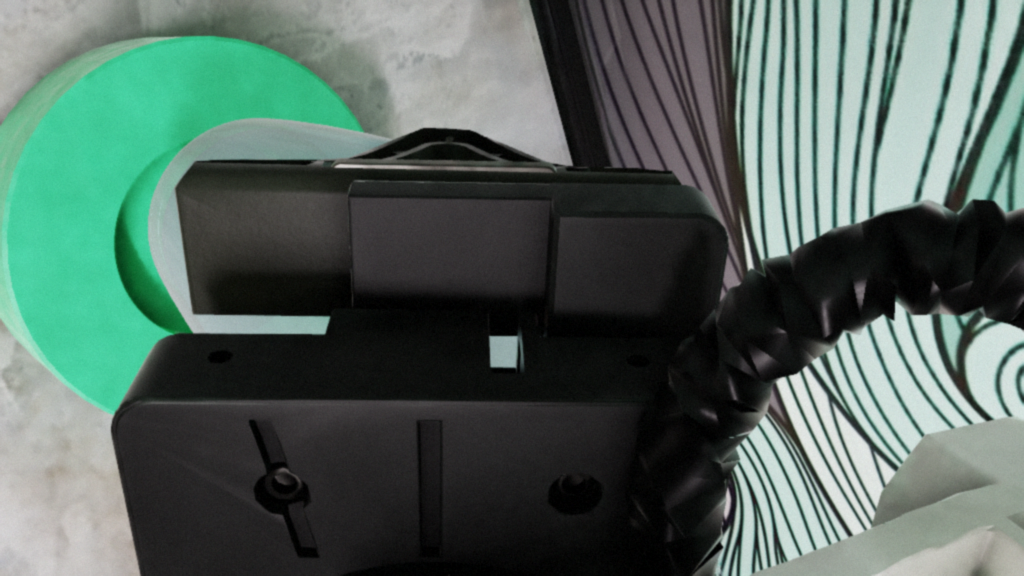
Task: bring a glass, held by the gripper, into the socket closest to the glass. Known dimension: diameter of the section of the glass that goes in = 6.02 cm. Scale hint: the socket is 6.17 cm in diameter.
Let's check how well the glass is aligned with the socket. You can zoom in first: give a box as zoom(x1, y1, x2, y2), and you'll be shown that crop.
zoom(0, 0, 480, 480)
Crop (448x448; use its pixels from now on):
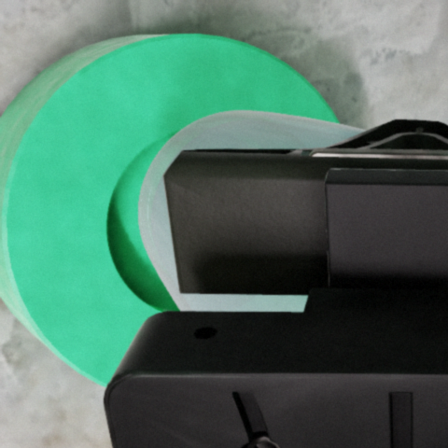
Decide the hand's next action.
Tilt the glass's tail end 9° up in the image and 5° closer to the camera, pivoting on its leading end. Move the glass 8.6 mm down in the image and 4.7 mm farther from the camera. Then slide it straight in.
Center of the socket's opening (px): (206, 224)
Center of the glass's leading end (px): (230, 202)
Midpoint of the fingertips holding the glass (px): (418, 301)
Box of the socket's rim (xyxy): [106, 126, 293, 317]
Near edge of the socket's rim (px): (112, 193)
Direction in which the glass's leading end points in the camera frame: [-0.65, -0.35, 0.67]
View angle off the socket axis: 25°
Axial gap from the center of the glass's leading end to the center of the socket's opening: 20.4 mm
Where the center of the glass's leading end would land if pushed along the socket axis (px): (202, 193)
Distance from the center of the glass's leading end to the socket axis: 9.8 mm
